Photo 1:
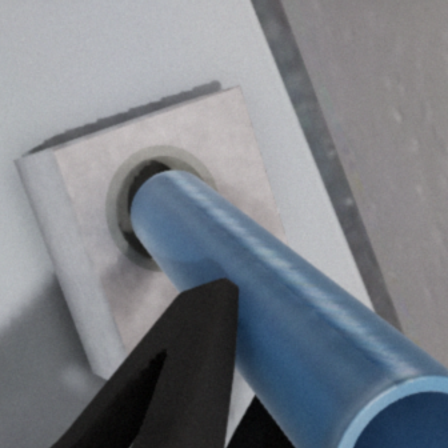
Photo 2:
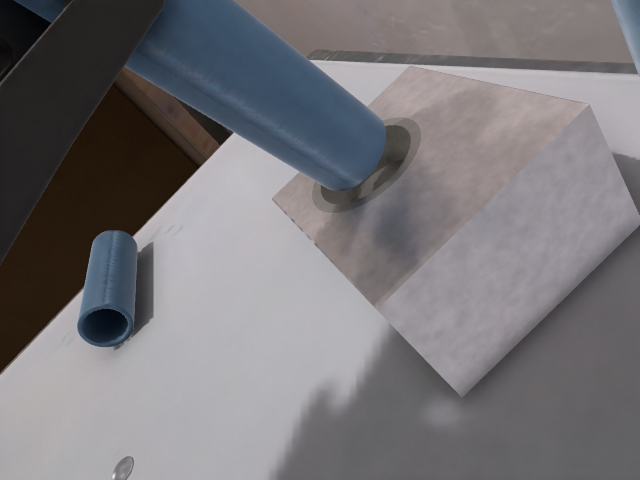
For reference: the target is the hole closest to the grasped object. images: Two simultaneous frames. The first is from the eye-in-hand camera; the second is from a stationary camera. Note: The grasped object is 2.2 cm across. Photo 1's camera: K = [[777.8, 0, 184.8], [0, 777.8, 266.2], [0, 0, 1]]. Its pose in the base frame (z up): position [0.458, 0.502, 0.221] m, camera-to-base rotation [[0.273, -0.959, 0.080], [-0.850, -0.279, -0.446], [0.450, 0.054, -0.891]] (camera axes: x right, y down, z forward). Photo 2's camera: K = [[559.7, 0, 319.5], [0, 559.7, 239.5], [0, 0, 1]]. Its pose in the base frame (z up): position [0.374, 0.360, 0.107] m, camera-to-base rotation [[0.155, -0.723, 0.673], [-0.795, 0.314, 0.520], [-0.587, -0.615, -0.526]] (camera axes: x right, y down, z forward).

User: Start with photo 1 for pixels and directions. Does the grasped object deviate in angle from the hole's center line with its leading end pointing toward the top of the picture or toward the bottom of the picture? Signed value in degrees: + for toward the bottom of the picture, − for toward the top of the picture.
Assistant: -15

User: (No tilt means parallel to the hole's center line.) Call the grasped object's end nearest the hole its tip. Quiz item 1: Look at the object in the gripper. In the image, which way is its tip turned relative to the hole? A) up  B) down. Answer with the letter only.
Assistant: A

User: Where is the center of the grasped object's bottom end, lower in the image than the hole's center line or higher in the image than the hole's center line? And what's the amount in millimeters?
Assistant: Lower, 1 mm

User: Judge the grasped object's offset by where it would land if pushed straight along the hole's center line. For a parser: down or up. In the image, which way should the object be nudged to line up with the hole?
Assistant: up

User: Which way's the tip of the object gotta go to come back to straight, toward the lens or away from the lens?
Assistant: Toward

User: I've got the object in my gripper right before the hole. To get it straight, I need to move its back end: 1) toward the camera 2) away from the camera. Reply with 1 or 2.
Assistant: 2

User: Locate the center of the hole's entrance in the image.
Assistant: (165,208)

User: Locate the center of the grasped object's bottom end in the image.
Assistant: (172,212)

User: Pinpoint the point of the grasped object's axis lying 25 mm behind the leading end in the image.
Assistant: (200,241)

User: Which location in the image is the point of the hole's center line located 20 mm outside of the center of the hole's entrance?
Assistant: (200,207)

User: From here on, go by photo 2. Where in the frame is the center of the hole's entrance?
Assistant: (363,163)

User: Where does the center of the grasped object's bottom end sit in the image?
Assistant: (351,151)

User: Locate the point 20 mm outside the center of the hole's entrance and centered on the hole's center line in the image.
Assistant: (318,106)

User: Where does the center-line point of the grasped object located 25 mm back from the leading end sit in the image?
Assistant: (280,102)

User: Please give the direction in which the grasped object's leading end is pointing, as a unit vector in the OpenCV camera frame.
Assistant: [0.67, 0.33, 0.66]

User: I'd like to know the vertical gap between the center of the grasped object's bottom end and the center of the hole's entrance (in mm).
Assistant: 5 mm

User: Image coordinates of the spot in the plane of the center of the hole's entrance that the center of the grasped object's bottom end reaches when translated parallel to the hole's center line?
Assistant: (363,166)

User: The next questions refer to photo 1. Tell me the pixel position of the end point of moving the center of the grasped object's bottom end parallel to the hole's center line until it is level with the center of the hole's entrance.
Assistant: (163,212)

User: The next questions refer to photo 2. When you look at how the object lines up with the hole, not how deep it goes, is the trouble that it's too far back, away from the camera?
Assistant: No
